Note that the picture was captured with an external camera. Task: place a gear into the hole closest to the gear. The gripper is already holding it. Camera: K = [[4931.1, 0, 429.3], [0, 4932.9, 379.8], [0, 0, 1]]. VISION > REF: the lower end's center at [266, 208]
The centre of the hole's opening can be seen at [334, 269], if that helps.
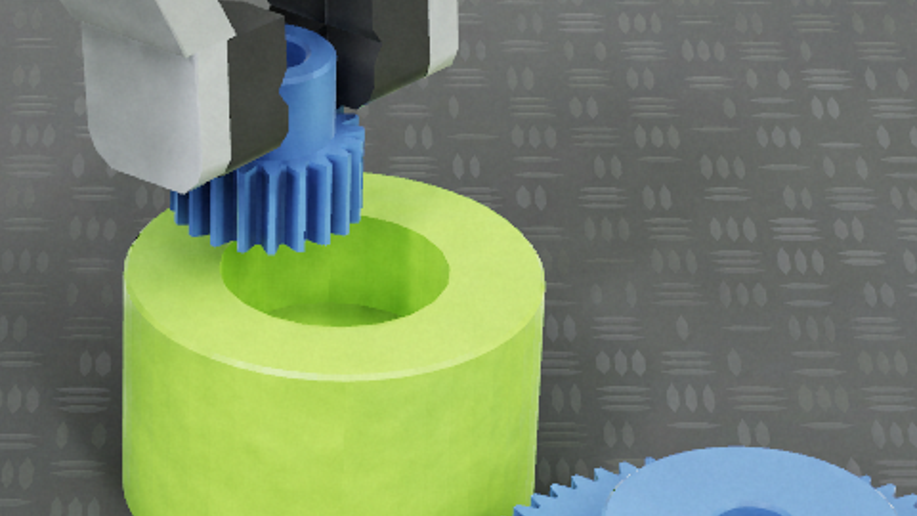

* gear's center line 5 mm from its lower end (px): [266, 169]
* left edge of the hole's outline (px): [219, 265]
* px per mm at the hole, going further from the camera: 4.2
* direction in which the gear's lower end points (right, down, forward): [-0.03, 0.86, 0.50]
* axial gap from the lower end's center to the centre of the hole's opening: 6.4 mm
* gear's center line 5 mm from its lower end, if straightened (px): [267, 170]
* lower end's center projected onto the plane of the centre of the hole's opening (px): [265, 256]
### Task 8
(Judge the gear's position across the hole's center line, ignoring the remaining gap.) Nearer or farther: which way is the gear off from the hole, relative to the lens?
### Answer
Farther
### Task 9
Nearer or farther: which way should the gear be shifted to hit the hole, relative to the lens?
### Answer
Nearer
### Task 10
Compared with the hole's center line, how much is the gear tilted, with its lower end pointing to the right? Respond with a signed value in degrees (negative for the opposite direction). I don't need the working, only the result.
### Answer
0
